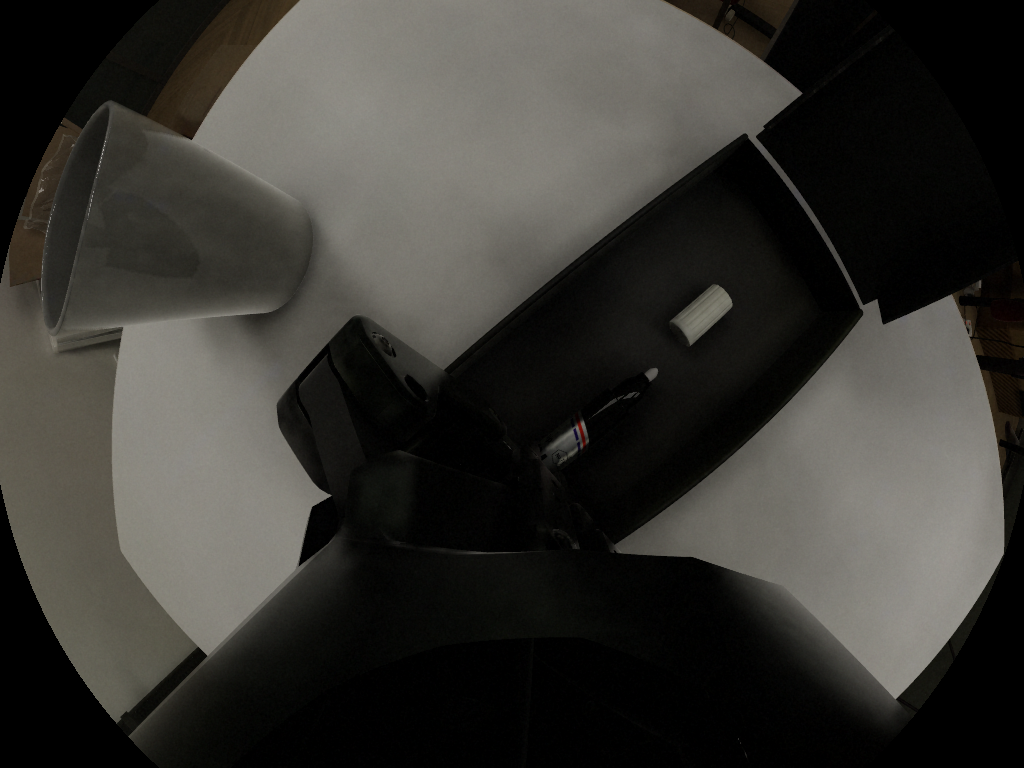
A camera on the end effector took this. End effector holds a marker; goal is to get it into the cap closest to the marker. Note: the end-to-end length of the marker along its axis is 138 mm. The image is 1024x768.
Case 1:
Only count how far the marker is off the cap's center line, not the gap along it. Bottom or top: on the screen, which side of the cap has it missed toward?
bottom
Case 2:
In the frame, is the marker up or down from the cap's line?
It's down from the line in the frame.
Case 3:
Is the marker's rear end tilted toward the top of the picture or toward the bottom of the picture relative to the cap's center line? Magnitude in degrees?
0°
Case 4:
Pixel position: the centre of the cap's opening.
(678, 334)
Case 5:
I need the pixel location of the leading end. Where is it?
(657, 368)
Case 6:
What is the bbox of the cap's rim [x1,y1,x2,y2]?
[669, 323, 687, 345]
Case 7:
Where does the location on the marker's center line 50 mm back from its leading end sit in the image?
(564, 444)
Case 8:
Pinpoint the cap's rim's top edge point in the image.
(669, 324)
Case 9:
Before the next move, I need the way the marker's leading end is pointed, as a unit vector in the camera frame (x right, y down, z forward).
[0.75, -0.63, -0.18]
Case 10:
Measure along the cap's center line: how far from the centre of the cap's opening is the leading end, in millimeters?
17.0 mm
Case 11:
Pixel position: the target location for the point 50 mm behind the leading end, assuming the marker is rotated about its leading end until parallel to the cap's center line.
(564, 444)
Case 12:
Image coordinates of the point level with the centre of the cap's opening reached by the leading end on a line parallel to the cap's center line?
(687, 343)
